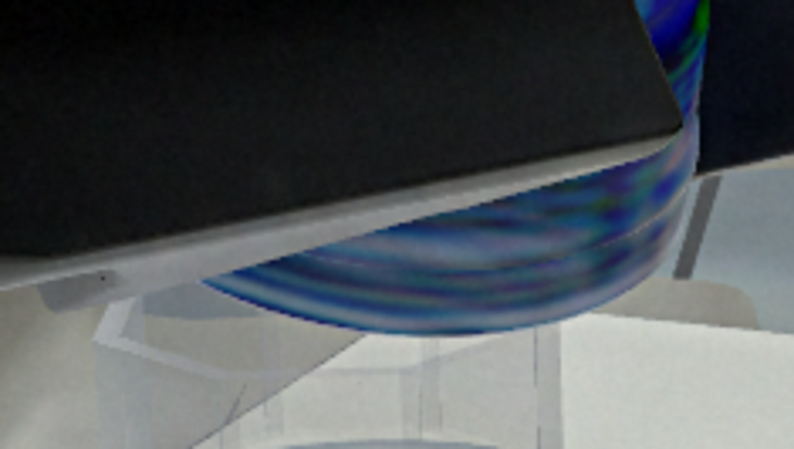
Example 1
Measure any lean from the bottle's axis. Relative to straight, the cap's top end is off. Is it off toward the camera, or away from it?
toward
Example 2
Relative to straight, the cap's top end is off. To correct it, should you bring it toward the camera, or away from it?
away
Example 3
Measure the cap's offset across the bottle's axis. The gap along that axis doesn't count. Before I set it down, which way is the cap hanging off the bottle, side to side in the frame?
Right
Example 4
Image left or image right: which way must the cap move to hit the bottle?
Image left
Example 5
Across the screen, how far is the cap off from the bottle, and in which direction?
4 mm to the right
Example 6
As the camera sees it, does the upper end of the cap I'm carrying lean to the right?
Yes
